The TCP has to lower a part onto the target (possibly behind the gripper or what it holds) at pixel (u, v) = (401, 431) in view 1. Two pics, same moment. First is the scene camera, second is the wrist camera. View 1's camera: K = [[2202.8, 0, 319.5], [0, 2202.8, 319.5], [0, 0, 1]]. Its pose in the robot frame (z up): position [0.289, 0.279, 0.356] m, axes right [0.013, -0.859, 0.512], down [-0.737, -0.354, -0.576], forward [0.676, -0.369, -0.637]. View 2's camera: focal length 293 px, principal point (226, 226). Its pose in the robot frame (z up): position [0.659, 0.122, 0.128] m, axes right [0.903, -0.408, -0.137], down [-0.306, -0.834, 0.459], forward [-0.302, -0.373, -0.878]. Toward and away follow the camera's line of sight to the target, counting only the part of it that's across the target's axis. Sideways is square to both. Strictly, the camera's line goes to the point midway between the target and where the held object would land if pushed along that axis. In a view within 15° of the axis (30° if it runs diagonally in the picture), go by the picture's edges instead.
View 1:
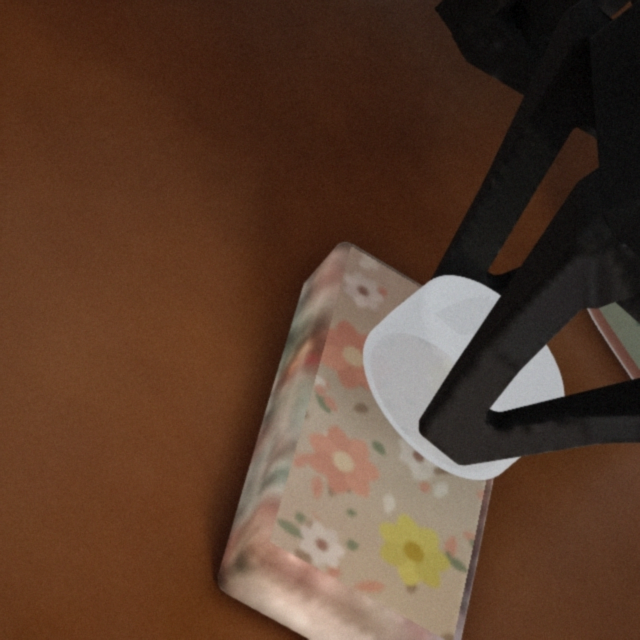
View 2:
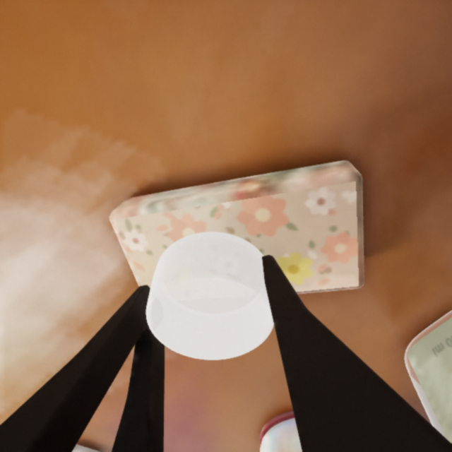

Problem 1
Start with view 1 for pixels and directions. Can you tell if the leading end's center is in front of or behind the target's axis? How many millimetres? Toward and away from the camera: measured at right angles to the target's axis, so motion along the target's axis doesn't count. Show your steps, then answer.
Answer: View 1: leading end at (436, 401), target at (401, 431)
View 2: leading end at (213, 278), target at (235, 253)
Let g be the gap along the axis, d the offset away from view 1's camera, and s the offset to the right in view 1
s ≈ 0.8 mm
In view 1 it looks 10.5 mm out along the axis: 0.76 g + 0.65 d = 10.5
In view 2 it looks -6.5 mm across the axis (right is positive): 1.0 d - 0.01 s = -6.5
Solving: g = 19.4 mm, d = -6.5 mm
Final answer: In front, 6.5 mm
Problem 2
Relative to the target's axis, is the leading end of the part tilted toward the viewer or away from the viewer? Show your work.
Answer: If it were straight, the part would be seen about 51° from end-on
It's seen about 59° from end-on
Its tail end leans 59 - 51 = 8° away from the viewer, so its leading end points toward the viewer
Final answer: Toward
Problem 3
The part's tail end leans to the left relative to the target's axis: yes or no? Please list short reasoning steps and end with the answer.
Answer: Leading end at (436, 401)
10 mm back along its center line: (465, 375)
If it were straight, that would be at (461, 376)
The difference has a component of 2.3 px to the right
At about 4.46 px/mm, that's 2.3 / 4.46 = 0.5 mm
Its tail end leans asin(0.5 / 10) = 3° that way, so its leading end points to the left
Final answer: No
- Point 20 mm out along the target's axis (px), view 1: (448, 384)
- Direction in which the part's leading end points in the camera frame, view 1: [-0.61, 0.59, 0.53]
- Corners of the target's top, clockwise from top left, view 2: (108, 217), (359, 175), (363, 289), (148, 307)
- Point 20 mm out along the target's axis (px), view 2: (229, 281)
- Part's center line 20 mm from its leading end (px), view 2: (210, 320)
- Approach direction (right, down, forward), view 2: [0.14, -0.46, 0.88]
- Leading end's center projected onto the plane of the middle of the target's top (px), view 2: (220, 251)
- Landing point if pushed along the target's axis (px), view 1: (391, 446)
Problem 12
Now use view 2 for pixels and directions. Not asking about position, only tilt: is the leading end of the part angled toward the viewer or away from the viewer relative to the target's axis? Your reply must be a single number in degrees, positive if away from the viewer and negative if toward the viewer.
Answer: -3
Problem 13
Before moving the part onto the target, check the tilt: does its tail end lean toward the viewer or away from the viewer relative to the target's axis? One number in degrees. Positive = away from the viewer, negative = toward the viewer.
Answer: 3
